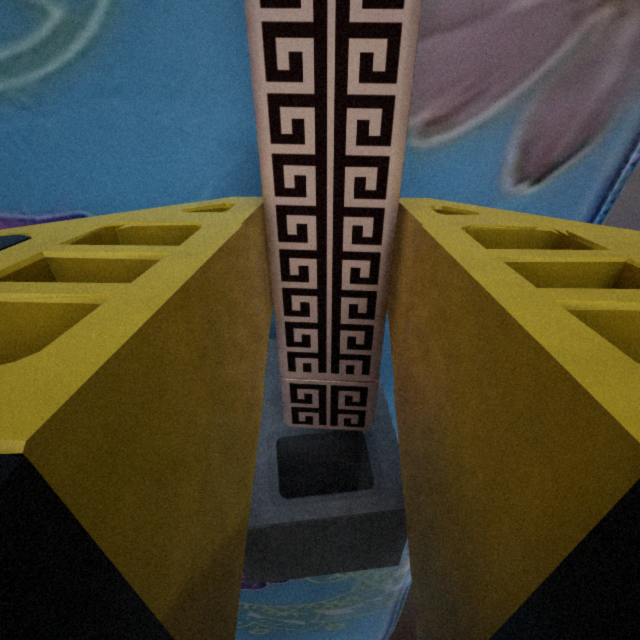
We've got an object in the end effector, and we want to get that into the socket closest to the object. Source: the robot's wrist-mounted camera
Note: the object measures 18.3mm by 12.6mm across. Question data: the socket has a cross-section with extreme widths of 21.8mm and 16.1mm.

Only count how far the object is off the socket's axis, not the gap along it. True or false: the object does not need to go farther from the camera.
True
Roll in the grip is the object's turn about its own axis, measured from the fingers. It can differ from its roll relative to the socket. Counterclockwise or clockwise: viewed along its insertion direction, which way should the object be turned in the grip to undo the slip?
It should be turned counterclockwise in the grip.
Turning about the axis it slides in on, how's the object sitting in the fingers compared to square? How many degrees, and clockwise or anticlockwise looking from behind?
3 degrees clockwise
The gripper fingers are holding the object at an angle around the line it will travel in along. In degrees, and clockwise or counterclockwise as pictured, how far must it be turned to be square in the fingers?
3 degrees, counterclockwise
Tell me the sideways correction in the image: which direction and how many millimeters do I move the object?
Left, 0.8 mm
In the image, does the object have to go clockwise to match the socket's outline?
No.
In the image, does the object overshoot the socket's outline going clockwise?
Yes.
